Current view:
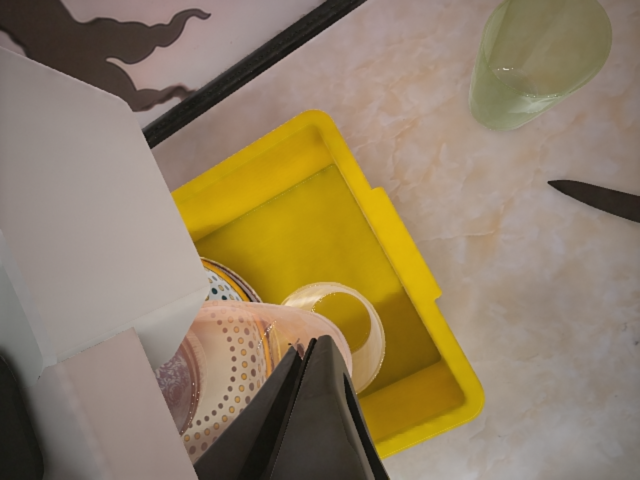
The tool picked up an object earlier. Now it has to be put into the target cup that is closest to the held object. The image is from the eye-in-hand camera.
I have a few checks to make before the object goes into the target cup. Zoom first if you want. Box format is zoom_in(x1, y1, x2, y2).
zoom_in(130, 190, 420, 480)
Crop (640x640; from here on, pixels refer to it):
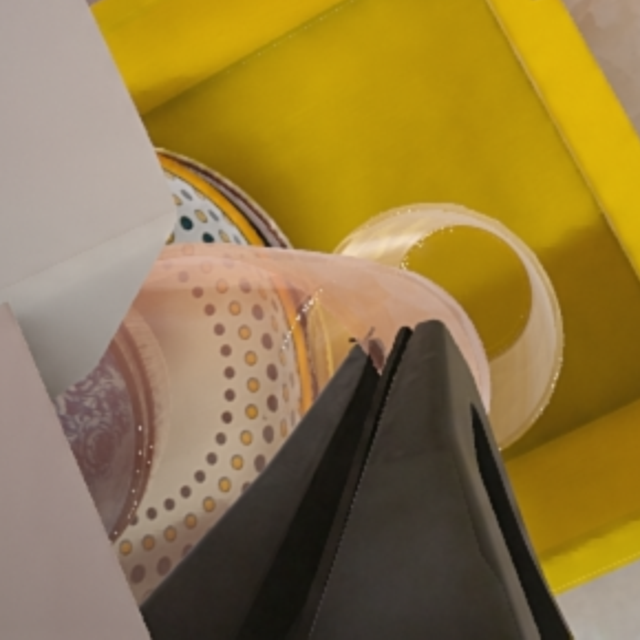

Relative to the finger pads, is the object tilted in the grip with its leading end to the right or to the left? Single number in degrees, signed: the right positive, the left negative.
6

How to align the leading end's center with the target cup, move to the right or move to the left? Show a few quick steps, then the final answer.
Leading end at (381, 379), target cup at (431, 333)
Gap along the axis ≈ 38.9 mm
Pushed straight in, it lands at (408, 348)
Its miss has a component of 22.5 px to the left
Scale that way ≈ 3.03 px/mm
Offset = 22.5 / 3.03 = 7.4 mm
Final answer: Right

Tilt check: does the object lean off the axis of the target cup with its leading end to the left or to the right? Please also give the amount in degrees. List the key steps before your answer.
Leading end at (381, 379)
50 mm back along its center line: (300, 430)
If it were straight, that would be at (328, 440)
The difference has a component of 29.3 px to the left
At about 4.49 px/mm, that's 29.3 / 4.49 = 6.5 mm
Its rear end leans asin(6.5 / 50) = 7° that way, so its leading end points to the right
Final answer: Right, 7°

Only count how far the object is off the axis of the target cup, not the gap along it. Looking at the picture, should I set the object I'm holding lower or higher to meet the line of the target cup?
higher

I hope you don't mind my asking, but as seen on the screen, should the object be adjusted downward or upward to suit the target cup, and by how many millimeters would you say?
Upward, 4.9 mm

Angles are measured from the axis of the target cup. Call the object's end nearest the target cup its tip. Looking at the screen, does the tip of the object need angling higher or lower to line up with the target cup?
Higher

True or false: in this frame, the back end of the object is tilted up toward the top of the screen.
True

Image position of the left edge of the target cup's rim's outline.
(312, 329)

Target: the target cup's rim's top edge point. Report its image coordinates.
(431, 209)

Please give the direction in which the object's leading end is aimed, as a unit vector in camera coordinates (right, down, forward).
[0.31, 0.11, 0.95]

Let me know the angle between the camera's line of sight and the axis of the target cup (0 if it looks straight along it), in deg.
15°

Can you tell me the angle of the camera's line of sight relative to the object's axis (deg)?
24°
